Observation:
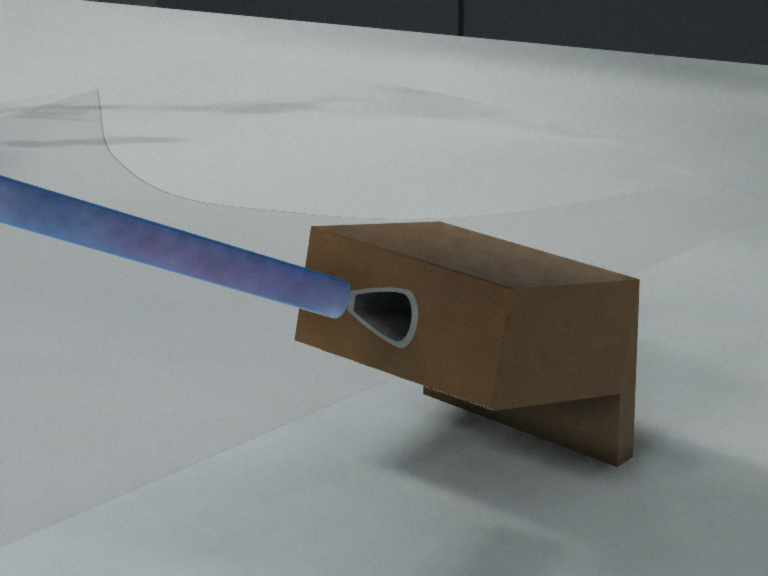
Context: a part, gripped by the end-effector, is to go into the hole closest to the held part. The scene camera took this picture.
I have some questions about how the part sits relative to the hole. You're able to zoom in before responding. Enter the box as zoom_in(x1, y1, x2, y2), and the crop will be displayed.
zoom_in(230, 100, 520, 390)
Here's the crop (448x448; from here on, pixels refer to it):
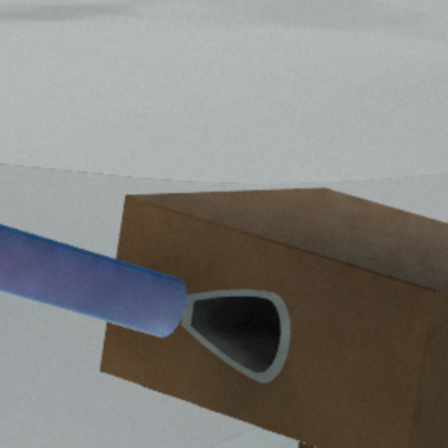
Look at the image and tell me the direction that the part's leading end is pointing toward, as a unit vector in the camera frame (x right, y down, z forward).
[0.68, 0.21, 0.71]
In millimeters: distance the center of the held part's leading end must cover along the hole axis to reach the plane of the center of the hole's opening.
17.5 mm
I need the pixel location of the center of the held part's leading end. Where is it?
(148, 300)
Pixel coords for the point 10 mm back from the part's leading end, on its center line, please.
(91, 283)
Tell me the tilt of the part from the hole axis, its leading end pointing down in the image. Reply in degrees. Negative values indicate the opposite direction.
15
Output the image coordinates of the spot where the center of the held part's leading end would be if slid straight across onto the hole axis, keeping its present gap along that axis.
(142, 334)
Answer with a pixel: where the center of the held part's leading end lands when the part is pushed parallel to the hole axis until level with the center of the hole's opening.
(242, 293)
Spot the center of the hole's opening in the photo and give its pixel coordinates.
(235, 327)
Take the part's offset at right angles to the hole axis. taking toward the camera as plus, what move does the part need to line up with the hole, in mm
-1.5 mm
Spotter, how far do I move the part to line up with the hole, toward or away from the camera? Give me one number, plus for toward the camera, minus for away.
-1.5 mm
